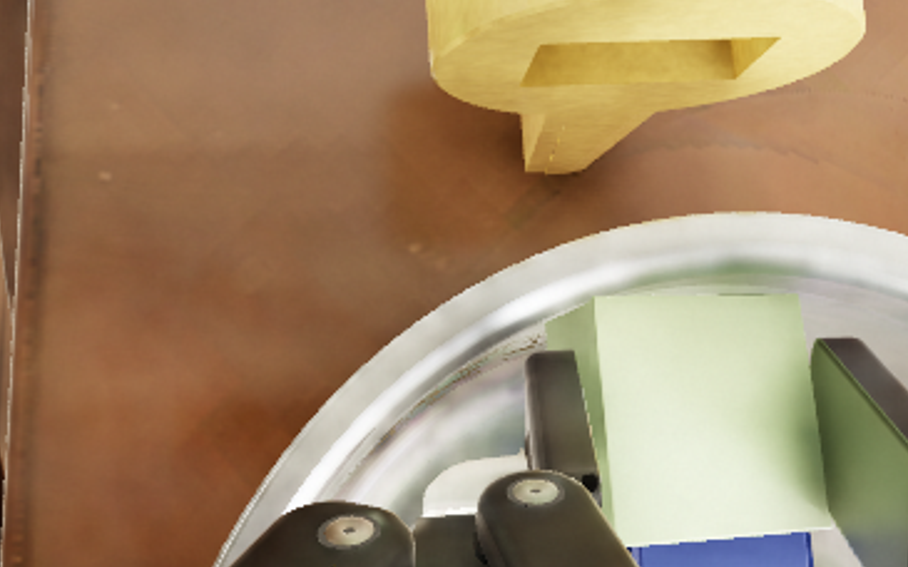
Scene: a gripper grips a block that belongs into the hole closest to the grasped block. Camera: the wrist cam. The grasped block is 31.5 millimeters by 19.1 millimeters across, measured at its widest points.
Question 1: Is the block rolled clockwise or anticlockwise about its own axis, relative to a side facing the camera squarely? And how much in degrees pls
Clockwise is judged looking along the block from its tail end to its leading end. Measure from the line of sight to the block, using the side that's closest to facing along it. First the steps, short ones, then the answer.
Across its leading end, its midline runs from [566, 308] to [765, 305]
Square to the camera, that would run from [560, 317] to [780, 296]
So it's rolled about 27° clockwise
Answer: clockwise, 27°

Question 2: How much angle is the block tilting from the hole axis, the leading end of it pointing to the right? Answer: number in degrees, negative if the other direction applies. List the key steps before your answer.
Leading end at [669, 306]
30 mm back along its center line: [693, 525]
If it were straight, that would be at [691, 524]
The difference has a component of 1.8 px to the right
At about 7.36 px/mm, that's 1.8 / 7.36 = 0.2 mm
Its tail end leans asin(0.2 / 30) = 0° that way
Answer: 0

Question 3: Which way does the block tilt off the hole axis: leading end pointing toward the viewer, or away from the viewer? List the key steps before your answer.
If it were straight, the block would be seen about 86° from end-on
It's seen about 81° from end-on
Its tail end leans 86 - 81 = 5° toward the viewer, so its leading end points away from the viewer
Answer: away

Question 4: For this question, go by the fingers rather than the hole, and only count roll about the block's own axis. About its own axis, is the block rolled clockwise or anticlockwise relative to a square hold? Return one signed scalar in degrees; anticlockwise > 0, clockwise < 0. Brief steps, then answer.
Across its leading end, its midline runs from [566, 308] to [765, 305]
Square in the fingers, that would run from [559, 314] to [777, 299]
So it's rolled about 16° clockwise
Answer: -16

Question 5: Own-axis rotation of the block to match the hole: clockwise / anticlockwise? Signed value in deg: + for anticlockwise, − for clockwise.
11

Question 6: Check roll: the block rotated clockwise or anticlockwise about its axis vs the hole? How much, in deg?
clockwise, 11°

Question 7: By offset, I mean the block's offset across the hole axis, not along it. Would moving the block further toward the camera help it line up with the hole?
Yes

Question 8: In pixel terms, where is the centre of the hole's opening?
[645, 63]

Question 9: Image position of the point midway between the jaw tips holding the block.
[691, 403]

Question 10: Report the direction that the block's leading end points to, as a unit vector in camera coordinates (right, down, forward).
[-0.07, -0.96, 0.29]

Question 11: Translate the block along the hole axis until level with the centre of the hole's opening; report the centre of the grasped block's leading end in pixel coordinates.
[646, 86]
